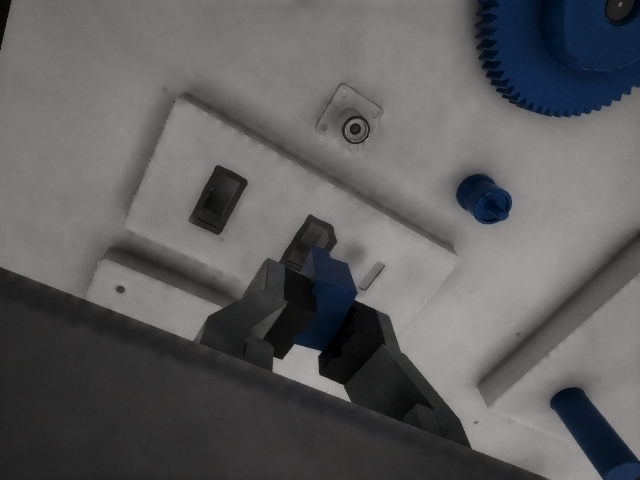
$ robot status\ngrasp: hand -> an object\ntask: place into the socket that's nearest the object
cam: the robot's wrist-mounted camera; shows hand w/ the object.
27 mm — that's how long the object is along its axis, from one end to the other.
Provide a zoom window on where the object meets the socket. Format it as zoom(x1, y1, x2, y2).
zoom(190, 180, 380, 370)
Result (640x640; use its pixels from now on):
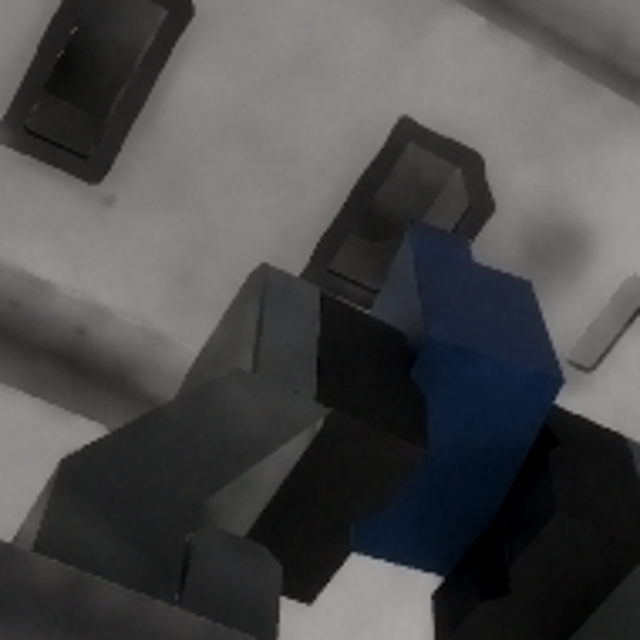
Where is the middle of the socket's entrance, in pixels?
[405, 227]
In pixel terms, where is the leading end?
[416, 303]
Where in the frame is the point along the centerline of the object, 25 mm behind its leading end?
[442, 449]
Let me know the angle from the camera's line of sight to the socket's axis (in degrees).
29 deg
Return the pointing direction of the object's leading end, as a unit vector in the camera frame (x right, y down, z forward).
[-0.10, -0.41, 0.91]
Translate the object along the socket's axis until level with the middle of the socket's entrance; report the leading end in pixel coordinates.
[409, 226]
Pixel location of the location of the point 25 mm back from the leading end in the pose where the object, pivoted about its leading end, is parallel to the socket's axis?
[432, 465]
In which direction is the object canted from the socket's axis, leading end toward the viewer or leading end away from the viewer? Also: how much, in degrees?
Away, 3 deg
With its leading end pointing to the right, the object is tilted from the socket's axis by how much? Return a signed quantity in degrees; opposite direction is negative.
-2
